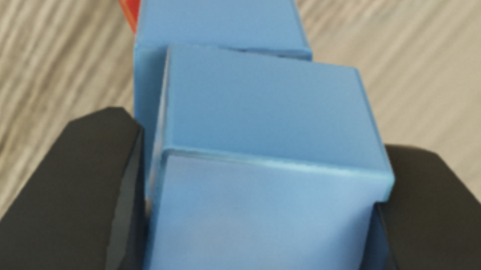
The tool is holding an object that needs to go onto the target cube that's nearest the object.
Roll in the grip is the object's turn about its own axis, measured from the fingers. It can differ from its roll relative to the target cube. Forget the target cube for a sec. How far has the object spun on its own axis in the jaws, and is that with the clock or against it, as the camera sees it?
6.8 degrees with the clock
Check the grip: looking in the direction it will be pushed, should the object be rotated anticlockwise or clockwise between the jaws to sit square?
It should be rotated anticlockwise between the jaws.
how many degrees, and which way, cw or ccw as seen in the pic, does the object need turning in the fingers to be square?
6.8° ccw
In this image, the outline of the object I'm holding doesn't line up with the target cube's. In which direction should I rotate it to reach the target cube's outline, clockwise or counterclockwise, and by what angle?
Counterclockwise, 6.4°.
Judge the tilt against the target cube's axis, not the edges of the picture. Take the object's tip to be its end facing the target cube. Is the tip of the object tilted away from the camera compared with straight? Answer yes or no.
no
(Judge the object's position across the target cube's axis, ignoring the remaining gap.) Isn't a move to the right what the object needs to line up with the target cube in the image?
No
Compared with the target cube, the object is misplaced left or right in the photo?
Right
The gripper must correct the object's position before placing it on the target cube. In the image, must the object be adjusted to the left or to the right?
To the left
